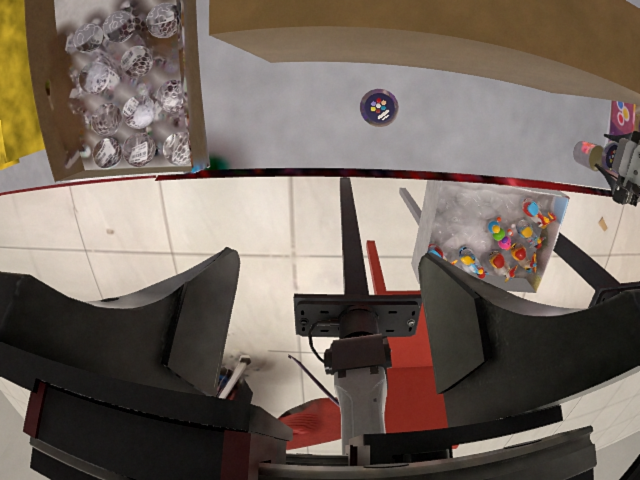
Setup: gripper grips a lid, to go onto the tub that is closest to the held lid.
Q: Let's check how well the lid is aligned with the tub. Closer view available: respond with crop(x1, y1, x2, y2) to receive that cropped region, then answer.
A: crop(540, 110, 640, 210)
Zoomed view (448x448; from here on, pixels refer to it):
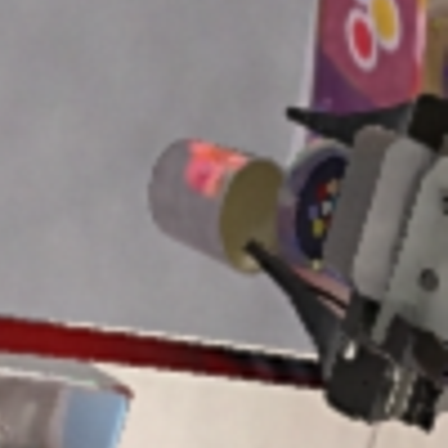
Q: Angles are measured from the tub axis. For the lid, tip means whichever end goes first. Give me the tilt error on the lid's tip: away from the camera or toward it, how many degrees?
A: Toward the camera, 4.4°
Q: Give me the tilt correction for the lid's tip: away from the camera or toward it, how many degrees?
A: Away from the camera, 4.4°
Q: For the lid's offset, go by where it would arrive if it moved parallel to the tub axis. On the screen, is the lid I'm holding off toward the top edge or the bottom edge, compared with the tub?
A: top
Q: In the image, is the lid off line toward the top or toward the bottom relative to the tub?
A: Toward the top
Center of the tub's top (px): (258, 217)
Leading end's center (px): (317, 204)
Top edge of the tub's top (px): (266, 179)
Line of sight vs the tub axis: 46.3°
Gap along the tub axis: 29 mm
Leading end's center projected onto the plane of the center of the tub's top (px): (264, 185)
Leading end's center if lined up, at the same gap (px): (310, 237)
